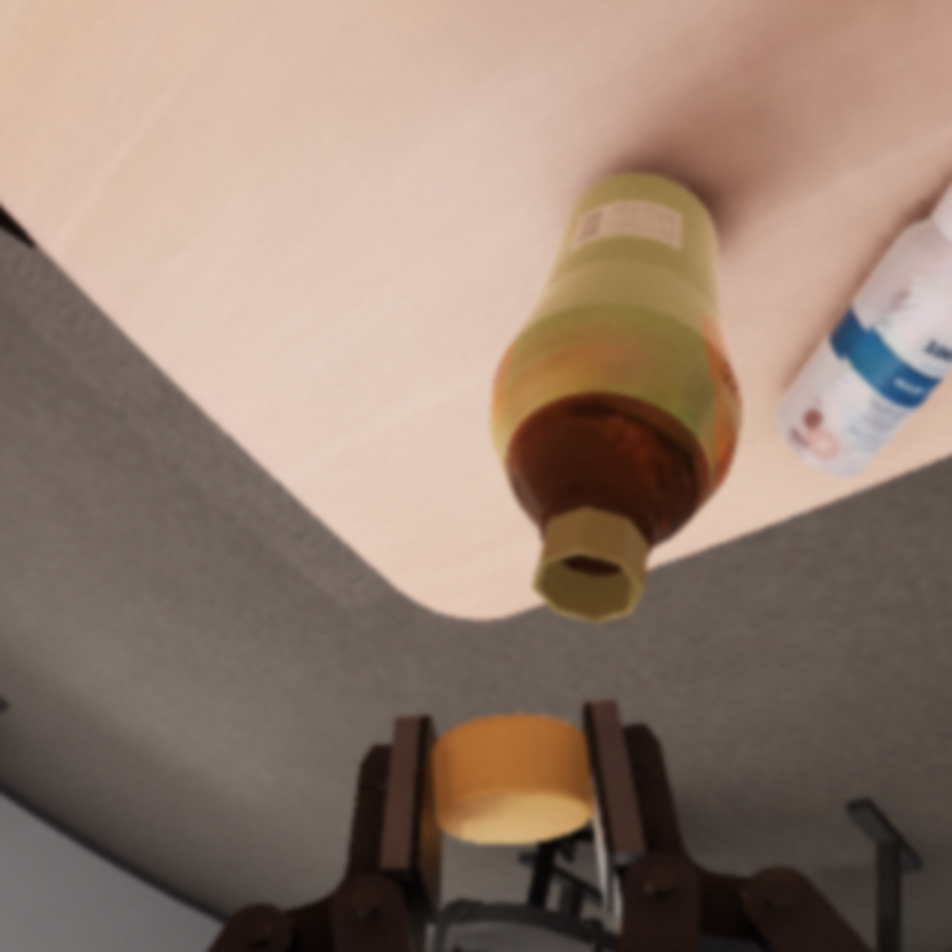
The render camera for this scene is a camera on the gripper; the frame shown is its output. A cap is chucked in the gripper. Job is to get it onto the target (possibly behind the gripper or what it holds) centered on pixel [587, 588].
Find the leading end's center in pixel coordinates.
[509, 746]

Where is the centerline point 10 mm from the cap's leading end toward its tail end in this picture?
[513, 792]

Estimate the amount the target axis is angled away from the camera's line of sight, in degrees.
51

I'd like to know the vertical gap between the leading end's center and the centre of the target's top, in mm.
40.1

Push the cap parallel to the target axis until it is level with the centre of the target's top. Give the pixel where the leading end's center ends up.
[545, 594]

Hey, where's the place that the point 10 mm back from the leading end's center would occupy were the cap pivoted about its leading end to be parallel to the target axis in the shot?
[499, 790]

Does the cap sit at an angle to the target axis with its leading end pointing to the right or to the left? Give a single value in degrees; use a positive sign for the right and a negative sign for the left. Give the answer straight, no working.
-15

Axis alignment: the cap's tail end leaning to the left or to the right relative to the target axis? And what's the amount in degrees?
15° right

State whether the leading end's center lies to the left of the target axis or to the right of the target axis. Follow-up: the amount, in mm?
9.2 mm left

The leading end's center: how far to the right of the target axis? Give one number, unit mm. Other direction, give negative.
-9.2

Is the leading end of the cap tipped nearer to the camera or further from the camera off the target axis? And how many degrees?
1° nearer

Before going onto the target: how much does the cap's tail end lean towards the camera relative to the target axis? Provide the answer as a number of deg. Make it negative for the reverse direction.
-1

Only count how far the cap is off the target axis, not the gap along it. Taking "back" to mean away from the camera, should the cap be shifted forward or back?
forward
